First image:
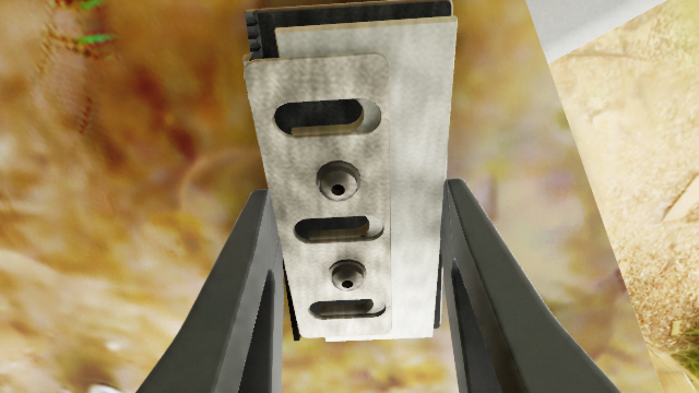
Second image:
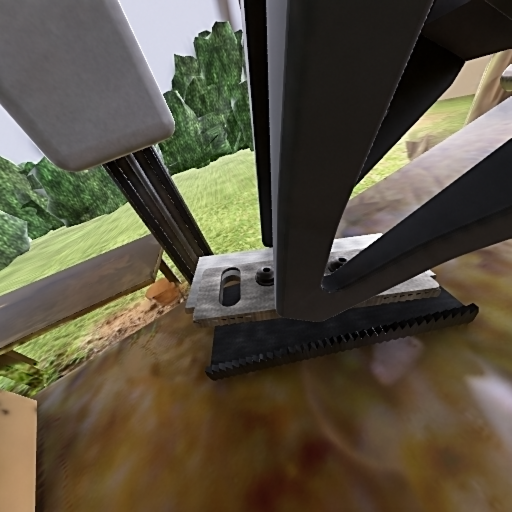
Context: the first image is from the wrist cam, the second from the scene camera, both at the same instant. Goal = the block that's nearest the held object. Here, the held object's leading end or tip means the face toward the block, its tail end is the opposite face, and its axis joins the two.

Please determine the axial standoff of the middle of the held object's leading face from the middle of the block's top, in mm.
13.8
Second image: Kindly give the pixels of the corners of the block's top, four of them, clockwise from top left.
(217, 289), (383, 239), (475, 311), (209, 379)
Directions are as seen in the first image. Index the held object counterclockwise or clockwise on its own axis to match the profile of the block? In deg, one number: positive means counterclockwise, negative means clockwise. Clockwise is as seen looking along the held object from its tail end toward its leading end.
1.1
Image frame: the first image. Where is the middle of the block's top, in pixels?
(359, 196)
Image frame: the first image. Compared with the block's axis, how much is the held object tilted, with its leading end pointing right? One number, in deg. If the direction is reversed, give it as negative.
-1.3
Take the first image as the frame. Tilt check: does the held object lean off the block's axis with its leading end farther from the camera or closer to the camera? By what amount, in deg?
11.2° closer
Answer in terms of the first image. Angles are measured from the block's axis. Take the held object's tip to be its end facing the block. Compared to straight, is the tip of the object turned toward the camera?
Yes
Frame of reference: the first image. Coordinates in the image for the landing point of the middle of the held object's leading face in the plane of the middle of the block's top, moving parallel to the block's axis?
(359, 188)
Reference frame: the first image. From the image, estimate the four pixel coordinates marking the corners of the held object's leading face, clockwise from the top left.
(240, 29), (455, 14), (431, 328), (303, 333)
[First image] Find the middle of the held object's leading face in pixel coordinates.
(359, 215)
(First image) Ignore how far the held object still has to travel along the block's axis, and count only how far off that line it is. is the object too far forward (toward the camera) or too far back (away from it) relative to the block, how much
too far forward, 2.1 mm
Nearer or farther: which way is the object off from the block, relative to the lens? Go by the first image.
Nearer
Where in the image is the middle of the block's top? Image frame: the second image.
(311, 297)
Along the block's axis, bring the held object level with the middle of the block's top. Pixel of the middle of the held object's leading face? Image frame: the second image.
(306, 298)
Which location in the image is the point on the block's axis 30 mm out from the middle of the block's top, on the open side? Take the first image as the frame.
(359, 266)
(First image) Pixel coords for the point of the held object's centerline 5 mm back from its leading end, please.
(360, 231)
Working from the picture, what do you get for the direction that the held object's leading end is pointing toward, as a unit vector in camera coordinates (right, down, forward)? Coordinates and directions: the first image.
[0.00, -0.60, 0.80]
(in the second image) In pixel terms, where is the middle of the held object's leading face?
(301, 275)
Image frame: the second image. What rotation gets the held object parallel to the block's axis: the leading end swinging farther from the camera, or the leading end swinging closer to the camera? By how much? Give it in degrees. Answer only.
2.3° farther
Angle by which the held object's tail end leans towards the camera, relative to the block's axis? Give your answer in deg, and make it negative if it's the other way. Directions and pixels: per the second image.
-2.3
